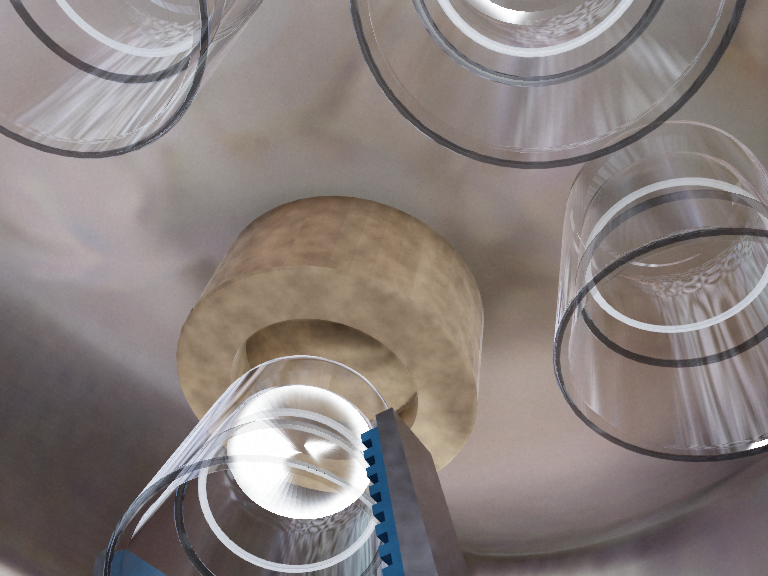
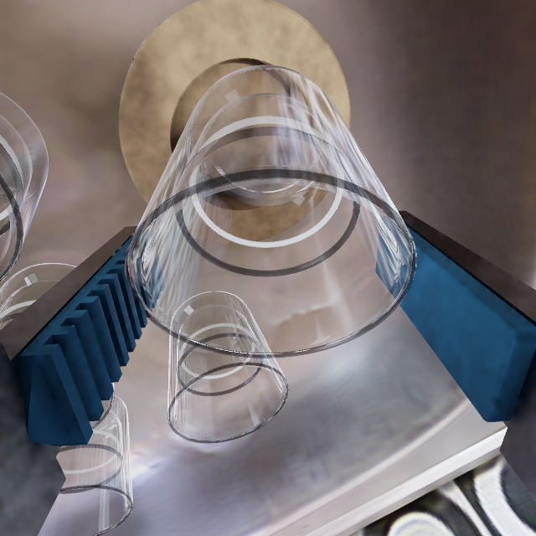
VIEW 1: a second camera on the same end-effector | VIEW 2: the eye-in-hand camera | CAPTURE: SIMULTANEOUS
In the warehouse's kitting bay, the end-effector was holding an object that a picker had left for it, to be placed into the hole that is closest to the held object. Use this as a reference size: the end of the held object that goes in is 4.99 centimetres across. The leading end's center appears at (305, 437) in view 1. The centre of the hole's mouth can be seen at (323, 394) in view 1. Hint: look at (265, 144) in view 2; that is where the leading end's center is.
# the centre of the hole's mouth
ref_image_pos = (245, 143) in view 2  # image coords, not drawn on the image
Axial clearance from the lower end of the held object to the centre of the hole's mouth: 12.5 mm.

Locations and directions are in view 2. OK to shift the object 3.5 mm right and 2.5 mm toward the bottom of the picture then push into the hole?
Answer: No. That move goes the wrong way. Tilt the object's tail end 15° right and 14° toward the top of the picture, pivoting on its leading end. Move the object 3.5 mm left and 2.5 mm toward the bottom of the picture. Then slide it straight in.
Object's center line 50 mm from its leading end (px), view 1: (271, 561)
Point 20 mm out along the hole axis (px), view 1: (305, 450)
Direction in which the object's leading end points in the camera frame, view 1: [0.03, -0.28, 0.96]
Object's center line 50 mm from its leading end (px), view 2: (269, 256)
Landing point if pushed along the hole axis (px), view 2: (255, 134)
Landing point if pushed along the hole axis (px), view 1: (316, 403)
